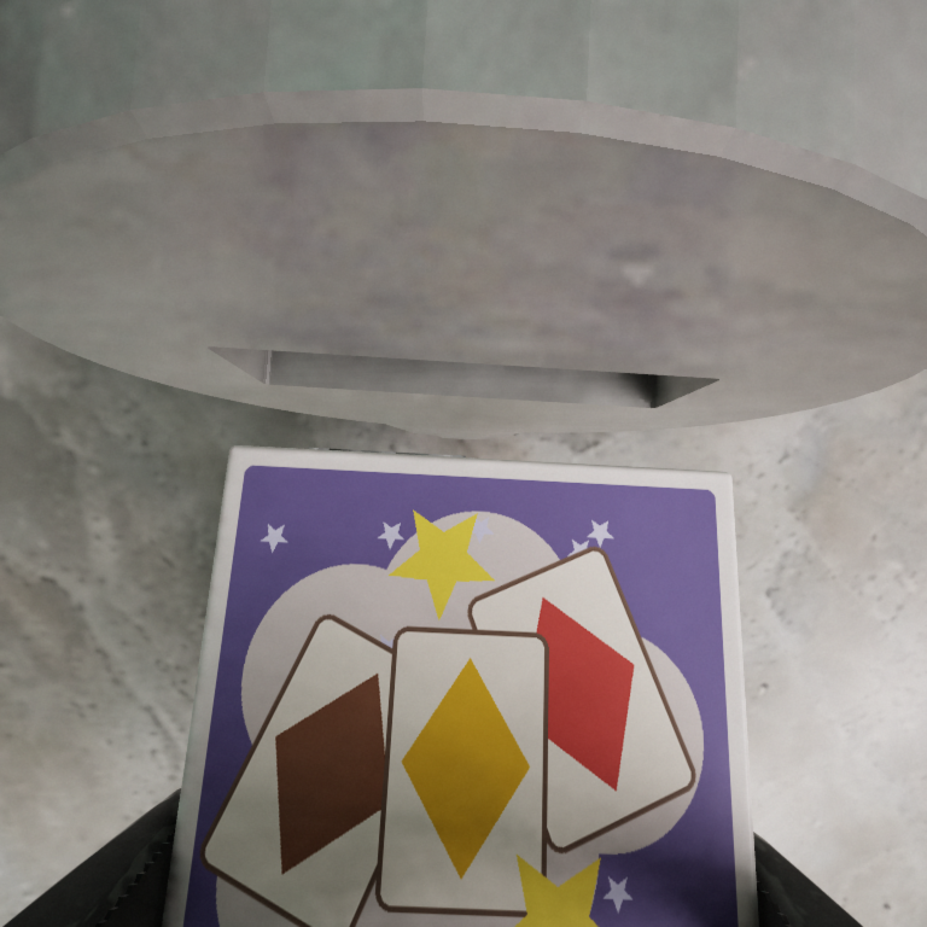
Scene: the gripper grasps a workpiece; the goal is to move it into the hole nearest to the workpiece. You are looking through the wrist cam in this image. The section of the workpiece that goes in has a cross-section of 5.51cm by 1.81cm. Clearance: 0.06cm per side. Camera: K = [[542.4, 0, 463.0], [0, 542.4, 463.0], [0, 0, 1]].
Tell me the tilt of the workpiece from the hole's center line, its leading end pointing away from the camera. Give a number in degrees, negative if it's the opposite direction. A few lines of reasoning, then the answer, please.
If it were straight, the workpiece would be seen about 87° from end-on
It's seen about 79° from end-on
Its tail end leans 87 - 79 = 8° nearer to the camera, so its leading end points further from the camera
Final answer: +8
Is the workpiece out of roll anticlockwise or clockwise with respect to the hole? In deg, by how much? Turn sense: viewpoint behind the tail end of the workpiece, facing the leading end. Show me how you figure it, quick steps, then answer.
Across its leading end, its midline runs from (256, 458) to (697, 482)
Matched to the hole, that would run from (256, 458) to (696, 482)
So it's rolled about 0°
Final answer: 0°
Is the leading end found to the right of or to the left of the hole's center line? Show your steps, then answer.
Leading end at (478, 470), hole at (463, 382)
Gap along the axis ≈ 11.1 mm
Pushed straight in, it lands at (483, 383)
Its miss has a component of 19.6 px to the right
Scale that way ≈ 7.92 px/mm
Offset = 19.6 / 7.92 = 2.5 mm
Final answer: Right
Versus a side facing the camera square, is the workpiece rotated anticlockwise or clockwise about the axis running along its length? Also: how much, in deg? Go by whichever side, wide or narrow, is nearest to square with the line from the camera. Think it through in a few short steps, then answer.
Across its leading end, its midline runs from (256, 458) to (697, 482)
Square to the camera, that would run from (260, 460) to (701, 480)
So it's rolled about 3° clockwise
Final answer: 3° clockwise
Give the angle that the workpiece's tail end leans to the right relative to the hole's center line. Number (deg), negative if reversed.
0
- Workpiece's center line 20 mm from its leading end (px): (471, 637)
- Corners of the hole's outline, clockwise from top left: (204, 346), (722, 378), (655, 408), (264, 384)
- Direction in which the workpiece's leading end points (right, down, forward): [0.05, -0.98, 0.21]
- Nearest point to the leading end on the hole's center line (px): (458, 469)
